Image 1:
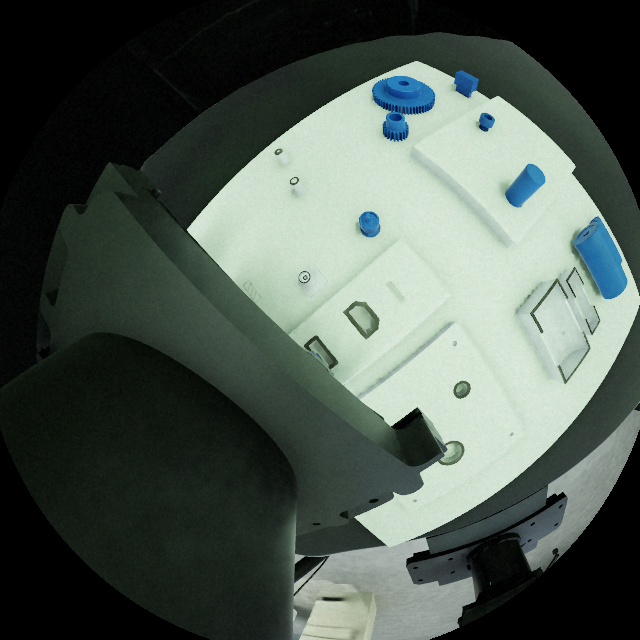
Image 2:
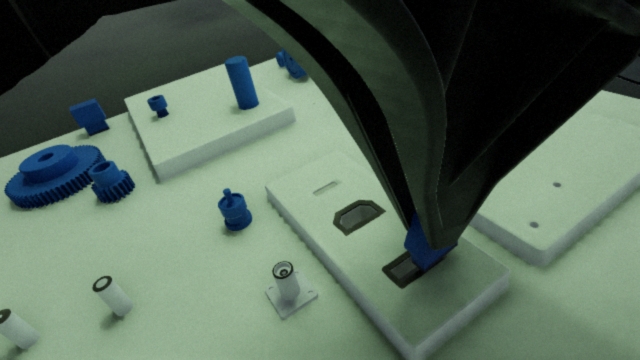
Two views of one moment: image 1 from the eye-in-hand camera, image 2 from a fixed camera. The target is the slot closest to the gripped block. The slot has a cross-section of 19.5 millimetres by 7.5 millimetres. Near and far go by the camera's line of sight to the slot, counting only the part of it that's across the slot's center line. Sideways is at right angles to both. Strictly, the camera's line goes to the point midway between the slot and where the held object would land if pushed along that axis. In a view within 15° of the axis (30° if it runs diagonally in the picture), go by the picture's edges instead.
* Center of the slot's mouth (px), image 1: (320, 354)
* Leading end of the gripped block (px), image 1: (322, 367)
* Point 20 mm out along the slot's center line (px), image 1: (311, 358)
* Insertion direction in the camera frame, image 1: [0.26, 0.01, 0.96]
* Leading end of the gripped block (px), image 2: (434, 253)
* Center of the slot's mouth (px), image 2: (413, 262)
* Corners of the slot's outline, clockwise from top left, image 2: (388, 269), (424, 245), (438, 256), (402, 282)
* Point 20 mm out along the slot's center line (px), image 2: (414, 228)
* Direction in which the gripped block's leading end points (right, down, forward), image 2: [0.24, 0.72, 0.65]
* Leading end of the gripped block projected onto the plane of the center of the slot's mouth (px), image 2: (434, 258)
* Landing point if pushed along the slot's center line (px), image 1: (323, 366)
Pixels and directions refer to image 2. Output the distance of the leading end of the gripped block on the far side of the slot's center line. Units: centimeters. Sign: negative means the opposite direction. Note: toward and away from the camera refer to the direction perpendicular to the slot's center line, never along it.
0.30
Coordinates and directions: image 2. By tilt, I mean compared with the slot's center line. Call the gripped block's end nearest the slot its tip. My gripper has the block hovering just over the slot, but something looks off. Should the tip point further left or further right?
Further left.
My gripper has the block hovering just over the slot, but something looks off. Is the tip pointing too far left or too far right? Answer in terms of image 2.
Too far right.
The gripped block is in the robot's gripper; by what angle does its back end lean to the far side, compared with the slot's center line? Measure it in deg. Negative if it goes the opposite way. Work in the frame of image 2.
-5.0
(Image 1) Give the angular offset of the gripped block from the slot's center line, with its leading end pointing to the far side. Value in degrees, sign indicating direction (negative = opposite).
-1.4
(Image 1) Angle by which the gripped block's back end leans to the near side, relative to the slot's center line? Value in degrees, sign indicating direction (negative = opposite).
-1.4
